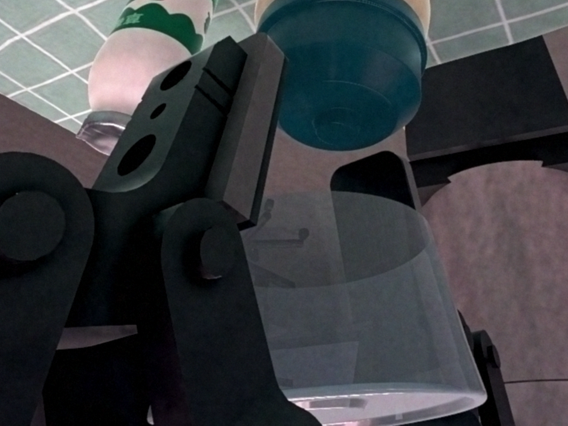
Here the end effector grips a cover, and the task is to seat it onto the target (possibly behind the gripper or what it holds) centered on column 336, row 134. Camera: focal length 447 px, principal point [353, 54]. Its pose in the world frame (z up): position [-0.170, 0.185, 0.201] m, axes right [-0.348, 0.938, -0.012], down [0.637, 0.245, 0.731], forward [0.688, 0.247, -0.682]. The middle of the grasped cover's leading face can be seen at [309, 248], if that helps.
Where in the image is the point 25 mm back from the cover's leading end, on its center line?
[312, 411]

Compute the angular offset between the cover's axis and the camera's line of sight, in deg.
70°

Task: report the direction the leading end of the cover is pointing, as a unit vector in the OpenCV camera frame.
[-0.08, -0.72, 0.69]

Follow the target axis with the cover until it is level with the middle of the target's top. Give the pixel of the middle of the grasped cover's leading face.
[319, 127]

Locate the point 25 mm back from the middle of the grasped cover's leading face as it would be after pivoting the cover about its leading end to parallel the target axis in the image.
[297, 412]

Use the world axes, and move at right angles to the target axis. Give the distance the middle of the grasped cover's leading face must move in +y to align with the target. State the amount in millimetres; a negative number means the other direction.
4.9

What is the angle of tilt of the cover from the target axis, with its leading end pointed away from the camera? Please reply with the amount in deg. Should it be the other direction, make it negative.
1

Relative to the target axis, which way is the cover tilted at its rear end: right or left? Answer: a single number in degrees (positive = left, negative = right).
-5

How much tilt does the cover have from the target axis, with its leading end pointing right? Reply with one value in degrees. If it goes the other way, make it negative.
-5

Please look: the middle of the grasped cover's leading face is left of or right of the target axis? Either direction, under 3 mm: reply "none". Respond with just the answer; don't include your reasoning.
left

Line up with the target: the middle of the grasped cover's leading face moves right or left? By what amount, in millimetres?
right, 4.4 mm

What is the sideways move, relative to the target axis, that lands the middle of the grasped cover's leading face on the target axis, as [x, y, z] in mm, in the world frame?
[1.3, 4.9, 0.0]

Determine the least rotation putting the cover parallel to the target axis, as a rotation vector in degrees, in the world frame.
[5, 2, 0]

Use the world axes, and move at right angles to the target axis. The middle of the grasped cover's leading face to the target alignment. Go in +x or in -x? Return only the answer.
+x

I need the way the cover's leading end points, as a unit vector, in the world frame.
[0.04, -0.09, -1.00]

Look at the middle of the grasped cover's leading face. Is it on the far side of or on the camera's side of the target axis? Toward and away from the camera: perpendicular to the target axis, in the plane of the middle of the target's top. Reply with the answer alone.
camera's side
